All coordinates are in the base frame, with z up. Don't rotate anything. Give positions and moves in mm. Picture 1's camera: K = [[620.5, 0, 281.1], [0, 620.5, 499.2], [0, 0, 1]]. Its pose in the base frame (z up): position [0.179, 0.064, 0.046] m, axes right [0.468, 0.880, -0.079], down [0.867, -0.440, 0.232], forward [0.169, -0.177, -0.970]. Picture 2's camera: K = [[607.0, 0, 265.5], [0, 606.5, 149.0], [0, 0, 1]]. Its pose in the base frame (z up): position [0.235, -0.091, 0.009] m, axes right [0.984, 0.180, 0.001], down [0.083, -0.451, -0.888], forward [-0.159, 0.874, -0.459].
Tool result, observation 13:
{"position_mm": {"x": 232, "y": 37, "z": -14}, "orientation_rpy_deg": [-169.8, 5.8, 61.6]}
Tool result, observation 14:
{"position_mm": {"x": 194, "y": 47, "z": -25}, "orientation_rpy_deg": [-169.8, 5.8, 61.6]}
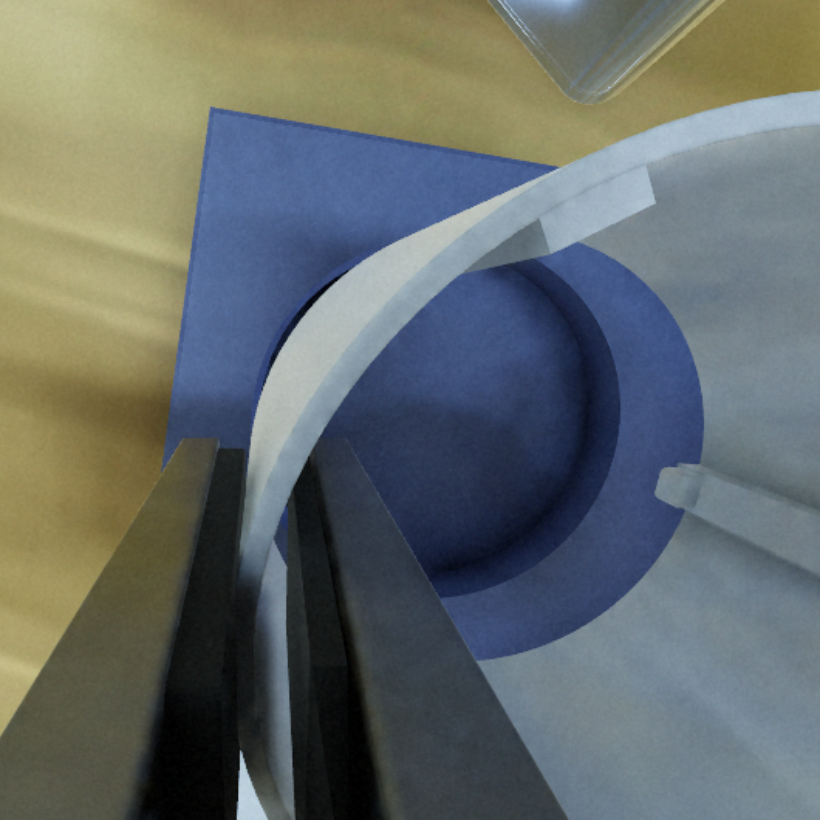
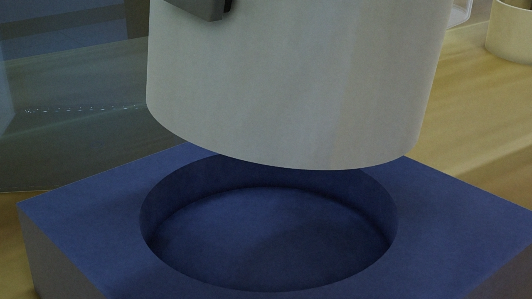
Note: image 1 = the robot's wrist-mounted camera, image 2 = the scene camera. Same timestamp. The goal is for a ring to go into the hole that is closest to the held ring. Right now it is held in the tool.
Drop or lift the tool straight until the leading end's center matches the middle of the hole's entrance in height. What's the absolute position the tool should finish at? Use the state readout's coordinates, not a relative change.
{"x": 194, "y": 47, "z": -61}
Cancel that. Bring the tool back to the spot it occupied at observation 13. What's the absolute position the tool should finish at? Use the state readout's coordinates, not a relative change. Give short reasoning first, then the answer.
Now at {"x": 194, "y": 47, "z": -25}
Move by {"x": 38, "y": -10, "z": 11}
x: 194 + 38 = 232
y: 47 - 10 = 37
z: -25 + 11 = -14
=> {"x": 232, "y": 37, "z": -14}
